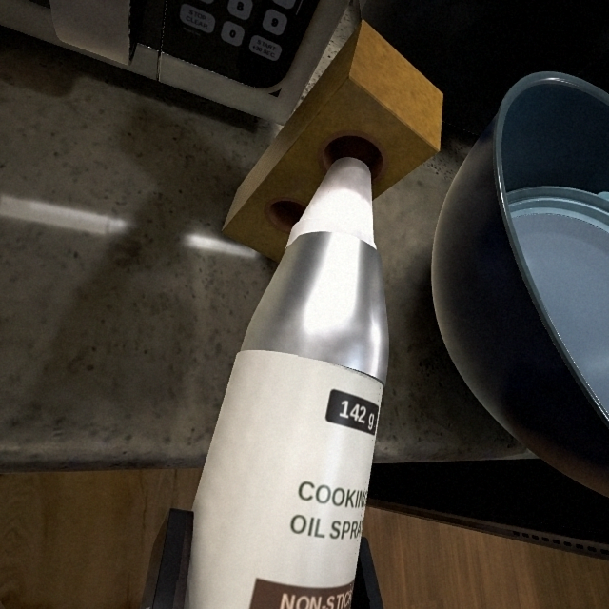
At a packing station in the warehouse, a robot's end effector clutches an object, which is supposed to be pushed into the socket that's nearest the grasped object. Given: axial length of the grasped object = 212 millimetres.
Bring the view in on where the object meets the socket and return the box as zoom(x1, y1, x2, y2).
zoom(210, 30, 510, 330)
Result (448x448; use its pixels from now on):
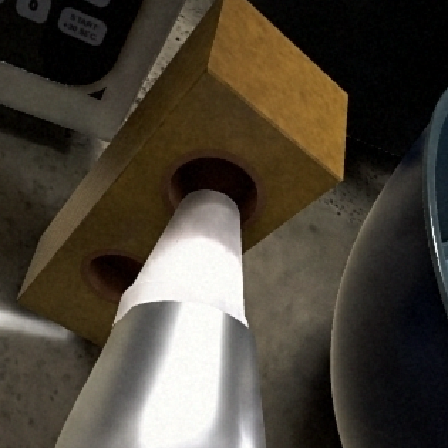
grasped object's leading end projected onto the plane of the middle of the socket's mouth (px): (213, 191)

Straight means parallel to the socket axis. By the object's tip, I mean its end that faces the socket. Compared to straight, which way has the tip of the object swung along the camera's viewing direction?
Toward the camera

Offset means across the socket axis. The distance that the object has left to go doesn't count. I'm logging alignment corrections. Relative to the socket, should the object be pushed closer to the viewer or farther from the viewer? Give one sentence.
It should be pushed farther from the viewer.

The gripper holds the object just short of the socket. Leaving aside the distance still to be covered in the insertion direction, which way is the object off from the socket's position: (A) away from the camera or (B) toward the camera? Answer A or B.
B
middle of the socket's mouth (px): (212, 196)
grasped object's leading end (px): (210, 206)
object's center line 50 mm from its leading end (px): (177, 355)
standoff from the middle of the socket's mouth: 6.3 mm
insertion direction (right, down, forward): [0.20, -0.87, 0.45]
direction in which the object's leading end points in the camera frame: [0.22, -0.92, 0.34]

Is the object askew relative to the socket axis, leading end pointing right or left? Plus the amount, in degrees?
right, 0.6°
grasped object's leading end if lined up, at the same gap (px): (209, 210)
